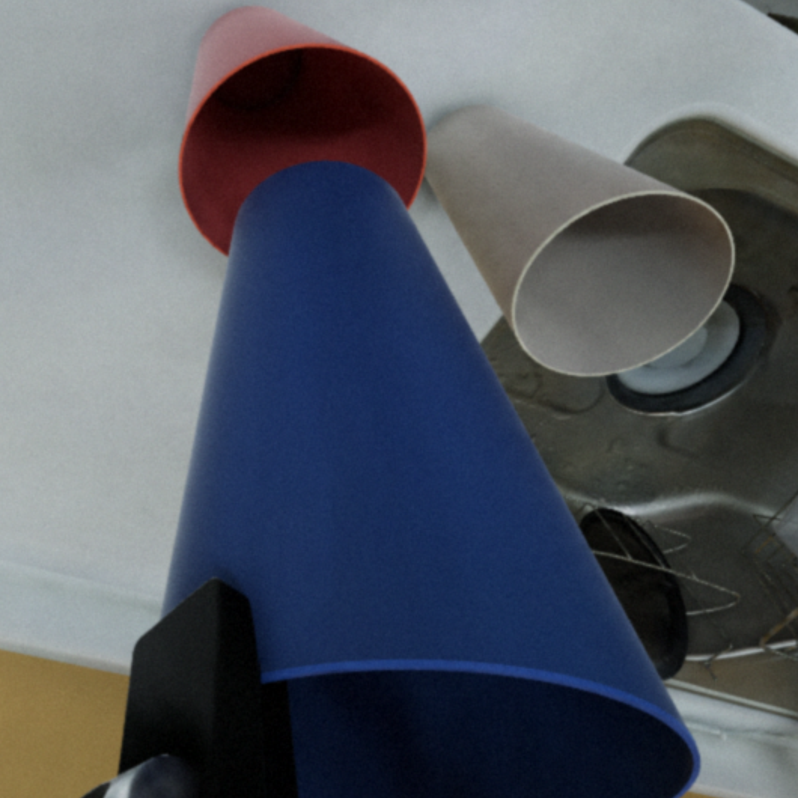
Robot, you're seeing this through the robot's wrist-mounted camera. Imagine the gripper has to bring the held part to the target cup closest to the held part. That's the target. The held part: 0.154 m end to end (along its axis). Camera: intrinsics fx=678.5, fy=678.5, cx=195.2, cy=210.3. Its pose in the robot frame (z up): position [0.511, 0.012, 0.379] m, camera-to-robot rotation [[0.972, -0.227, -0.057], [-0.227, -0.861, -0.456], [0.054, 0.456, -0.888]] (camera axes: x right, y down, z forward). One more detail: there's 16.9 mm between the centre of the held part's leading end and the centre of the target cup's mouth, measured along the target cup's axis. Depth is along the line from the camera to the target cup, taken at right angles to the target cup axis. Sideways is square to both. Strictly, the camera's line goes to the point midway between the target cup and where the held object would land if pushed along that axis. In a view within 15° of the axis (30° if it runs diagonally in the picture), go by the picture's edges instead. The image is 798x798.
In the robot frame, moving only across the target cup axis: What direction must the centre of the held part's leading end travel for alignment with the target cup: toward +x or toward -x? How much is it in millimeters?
0 mm
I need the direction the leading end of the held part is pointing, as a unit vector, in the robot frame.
[0.14, 0.12, -0.98]
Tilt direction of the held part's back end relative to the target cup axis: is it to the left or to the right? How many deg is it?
Left, 9°
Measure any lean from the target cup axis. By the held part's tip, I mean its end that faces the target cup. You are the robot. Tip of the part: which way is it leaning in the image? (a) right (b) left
a
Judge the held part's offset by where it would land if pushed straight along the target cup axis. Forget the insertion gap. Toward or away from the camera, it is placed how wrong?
Too far away from the camera
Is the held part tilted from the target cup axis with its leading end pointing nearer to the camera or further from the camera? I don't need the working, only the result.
Nearer
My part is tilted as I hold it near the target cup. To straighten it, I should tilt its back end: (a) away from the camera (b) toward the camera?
b
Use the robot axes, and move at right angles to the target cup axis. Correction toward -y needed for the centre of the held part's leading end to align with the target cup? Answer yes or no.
No
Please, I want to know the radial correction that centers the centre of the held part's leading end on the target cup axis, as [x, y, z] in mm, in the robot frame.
[0.2, 16.8, 0.0]
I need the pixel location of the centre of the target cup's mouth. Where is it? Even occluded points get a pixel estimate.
(302, 168)
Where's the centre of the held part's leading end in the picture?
(319, 229)
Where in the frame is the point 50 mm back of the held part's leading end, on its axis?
(334, 332)
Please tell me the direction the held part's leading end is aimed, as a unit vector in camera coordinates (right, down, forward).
[0.06, -0.58, 0.81]
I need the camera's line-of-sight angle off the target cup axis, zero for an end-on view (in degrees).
26°
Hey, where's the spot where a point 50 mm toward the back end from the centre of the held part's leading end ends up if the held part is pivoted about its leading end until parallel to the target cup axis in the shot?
(356, 313)
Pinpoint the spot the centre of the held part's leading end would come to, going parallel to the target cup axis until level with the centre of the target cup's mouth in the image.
(309, 208)
